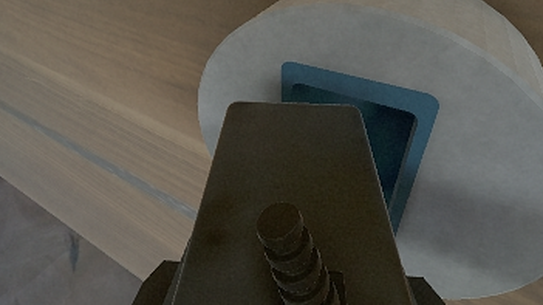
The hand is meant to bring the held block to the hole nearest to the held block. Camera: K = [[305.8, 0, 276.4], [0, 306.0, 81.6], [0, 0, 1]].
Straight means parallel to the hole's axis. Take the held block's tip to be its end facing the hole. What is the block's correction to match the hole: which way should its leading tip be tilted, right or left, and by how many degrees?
Right, 24.2 degrees
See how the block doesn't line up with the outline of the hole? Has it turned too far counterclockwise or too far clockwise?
clockwise
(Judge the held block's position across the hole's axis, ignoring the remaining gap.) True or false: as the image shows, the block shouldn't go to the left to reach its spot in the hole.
True
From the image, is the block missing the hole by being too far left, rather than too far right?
Yes
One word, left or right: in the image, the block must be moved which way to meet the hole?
right
